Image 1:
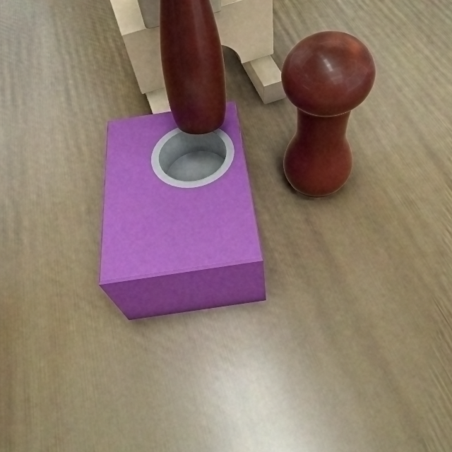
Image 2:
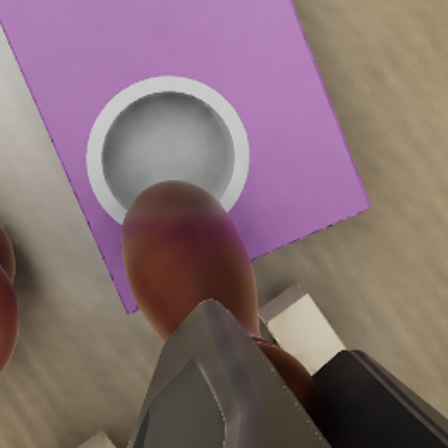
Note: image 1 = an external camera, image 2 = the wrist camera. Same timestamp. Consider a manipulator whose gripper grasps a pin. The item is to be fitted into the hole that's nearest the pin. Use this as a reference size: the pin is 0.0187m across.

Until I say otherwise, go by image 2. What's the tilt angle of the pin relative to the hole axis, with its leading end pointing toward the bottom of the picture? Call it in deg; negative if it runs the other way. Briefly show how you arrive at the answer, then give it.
Leading end at (171, 225)
30 mm back along its center line: (200, 298)
If it were straight, that would be at (196, 259)
The difference has a component of 40.3 px toward the bottom of the picture
At about 6.81 px/mm, that's 40.3 / 6.81 = 5.9 mm
Its back end leans asin(5.9 / 30) = 11° that way, so its leading end points toward the top of the picture
=> -11

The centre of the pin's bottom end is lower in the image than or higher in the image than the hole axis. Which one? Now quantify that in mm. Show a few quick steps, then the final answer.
Leading end at (171, 225), hole at (168, 158)
Gap along the axis ≈ 4.4 mm
Pushed straight in, it lands at (168, 221)
Its miss has a component of 62.6 px toward the bottom of the picture
Scale that way ≈ 5.81 px/mm
Offset = 62.6 / 5.81 = 10.8 mm
=> 10.8 mm lower

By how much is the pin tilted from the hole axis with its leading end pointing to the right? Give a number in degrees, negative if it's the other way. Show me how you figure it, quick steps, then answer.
Leading end at (171, 225)
30 mm back along its center line: (200, 298)
If it were straight, that would be at (196, 259)
The difference has a component of 4.3 px to the right
At about 6.89 px/mm, that's 4.3 / 6.89 = 0.6 mm
Its back end leans asin(0.6 / 30) = 1° that way, so its leading end points to the left
=> -1
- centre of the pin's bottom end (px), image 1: (200, 121)
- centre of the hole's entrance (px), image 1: (192, 154)
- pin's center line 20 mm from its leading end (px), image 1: (193, 64)
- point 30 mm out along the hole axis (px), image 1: (173, 80)
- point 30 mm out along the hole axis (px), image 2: (193, 181)
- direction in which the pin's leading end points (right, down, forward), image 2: [-0.19, -0.33, 0.92]
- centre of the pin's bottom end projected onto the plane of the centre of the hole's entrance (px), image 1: (202, 130)
